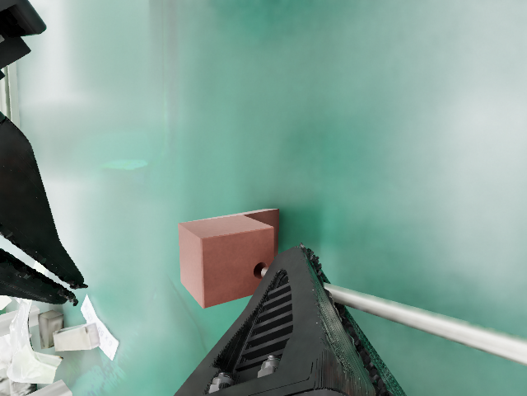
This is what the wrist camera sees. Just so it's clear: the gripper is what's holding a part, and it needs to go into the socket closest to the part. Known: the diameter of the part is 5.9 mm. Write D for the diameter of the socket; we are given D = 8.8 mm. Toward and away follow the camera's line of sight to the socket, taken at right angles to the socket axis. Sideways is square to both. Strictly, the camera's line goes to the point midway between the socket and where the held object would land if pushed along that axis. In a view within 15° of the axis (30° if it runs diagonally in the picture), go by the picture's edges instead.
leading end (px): (265, 272)
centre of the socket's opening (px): (260, 270)
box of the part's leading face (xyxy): [260, 266, 270, 278]
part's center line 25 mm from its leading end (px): (295, 281)
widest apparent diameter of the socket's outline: 17 px
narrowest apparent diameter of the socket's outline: 14 px
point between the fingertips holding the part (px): (294, 254)
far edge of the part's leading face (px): (269, 275)
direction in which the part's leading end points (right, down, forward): [-0.53, 0.04, 0.85]
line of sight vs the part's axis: 34°
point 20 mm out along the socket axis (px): (283, 284)
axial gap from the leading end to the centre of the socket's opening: 1.6 mm
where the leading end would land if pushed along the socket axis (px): (263, 271)
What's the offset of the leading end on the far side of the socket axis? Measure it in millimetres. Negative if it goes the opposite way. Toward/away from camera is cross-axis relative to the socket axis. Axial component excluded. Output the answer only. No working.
1.9
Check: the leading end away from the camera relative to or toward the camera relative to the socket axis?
away
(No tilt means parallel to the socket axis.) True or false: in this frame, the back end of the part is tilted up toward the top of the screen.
True
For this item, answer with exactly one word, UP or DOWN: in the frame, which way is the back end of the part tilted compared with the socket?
UP
